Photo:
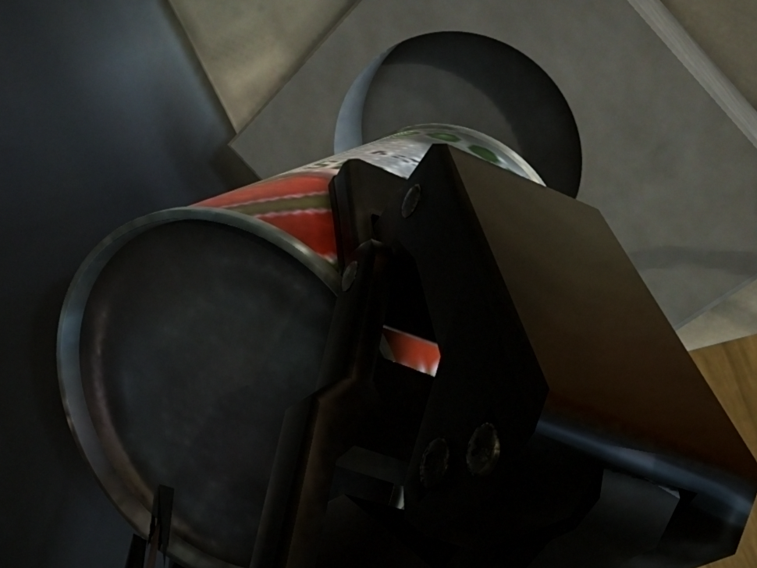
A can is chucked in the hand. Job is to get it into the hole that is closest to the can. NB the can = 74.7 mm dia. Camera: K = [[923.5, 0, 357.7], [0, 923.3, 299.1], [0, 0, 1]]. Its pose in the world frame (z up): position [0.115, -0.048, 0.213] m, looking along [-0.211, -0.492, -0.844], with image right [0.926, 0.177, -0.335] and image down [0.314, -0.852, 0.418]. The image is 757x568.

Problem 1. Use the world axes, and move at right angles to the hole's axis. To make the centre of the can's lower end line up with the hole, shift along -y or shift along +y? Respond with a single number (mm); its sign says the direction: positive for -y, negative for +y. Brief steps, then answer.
Move right ≈ -3.2 mm, along [0.98, 0.19, 0.00]
Move toward the bottom of the picture ≈ -20.3 mm, along [0.19, -0.98, 0.00]
y: -3.2 × 0.19 + -20.3 × -0.98 = 19.3 mm
So: -19.3
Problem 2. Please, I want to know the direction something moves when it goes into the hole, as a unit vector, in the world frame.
[0.00, 0.00, -1.00]
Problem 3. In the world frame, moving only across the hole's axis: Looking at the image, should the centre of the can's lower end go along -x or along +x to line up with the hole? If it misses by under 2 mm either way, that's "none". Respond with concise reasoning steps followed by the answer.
Move right ≈ -3.2 mm, along [0.98, 0.19, 0.00]
Move toward the bottom of the picture ≈ -20.3 mm, along [0.19, -0.98, 0.00]
x: -3.2 × 0.98 + -20.3 × 0.19 = -7.0 mm
So: -x
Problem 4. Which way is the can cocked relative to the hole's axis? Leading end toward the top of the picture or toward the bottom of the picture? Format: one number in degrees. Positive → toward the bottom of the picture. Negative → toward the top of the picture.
7
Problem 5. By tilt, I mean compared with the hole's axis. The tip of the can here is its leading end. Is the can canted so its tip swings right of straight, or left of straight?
Right
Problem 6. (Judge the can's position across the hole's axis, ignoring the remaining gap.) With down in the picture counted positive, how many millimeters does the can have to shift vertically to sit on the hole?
-20.3 mm
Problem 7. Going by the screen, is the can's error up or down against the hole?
The error is down on the screen.
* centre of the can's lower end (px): [439, 255]
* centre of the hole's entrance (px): [452, 161]
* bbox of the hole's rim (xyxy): [334, 31, 582, 277]
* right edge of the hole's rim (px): [581, 174]
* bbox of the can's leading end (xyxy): [323, 123, 569, 376]
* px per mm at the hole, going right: 3.3
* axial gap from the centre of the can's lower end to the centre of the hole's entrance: 24.2 mm
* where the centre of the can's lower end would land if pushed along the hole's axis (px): [459, 225]
